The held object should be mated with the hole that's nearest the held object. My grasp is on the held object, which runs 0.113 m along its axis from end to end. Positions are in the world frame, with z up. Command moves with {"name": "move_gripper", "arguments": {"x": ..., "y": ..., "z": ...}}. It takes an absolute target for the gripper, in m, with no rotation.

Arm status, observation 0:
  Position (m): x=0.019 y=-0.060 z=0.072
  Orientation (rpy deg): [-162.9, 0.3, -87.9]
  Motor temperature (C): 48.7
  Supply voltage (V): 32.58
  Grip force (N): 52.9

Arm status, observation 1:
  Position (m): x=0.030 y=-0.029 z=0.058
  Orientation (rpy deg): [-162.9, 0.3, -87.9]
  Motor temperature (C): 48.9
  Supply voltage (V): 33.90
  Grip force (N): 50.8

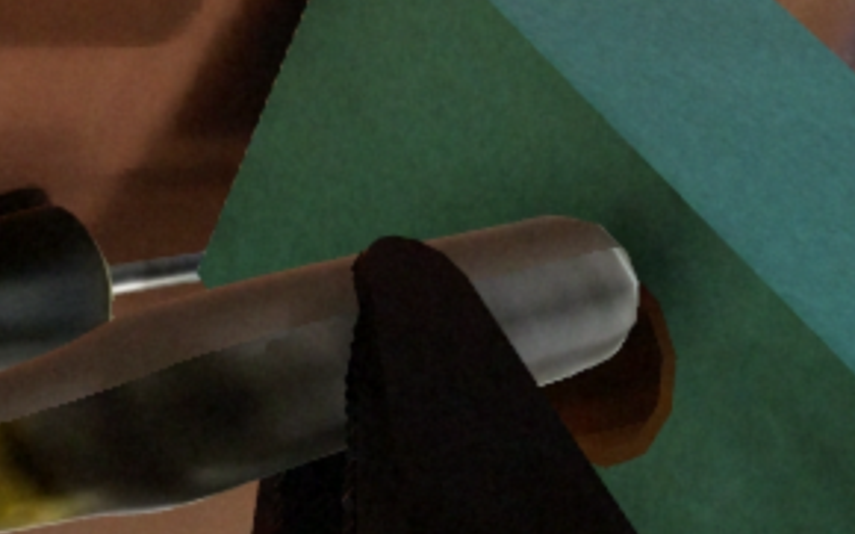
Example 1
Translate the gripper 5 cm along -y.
{"name": "move_gripper", "arguments": {"x": 0.030, "y": -0.079, "z": 0.058}}
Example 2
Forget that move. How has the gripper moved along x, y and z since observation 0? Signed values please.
x=0.011 y=0.031 z=-0.014
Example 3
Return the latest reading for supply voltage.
33.90 V
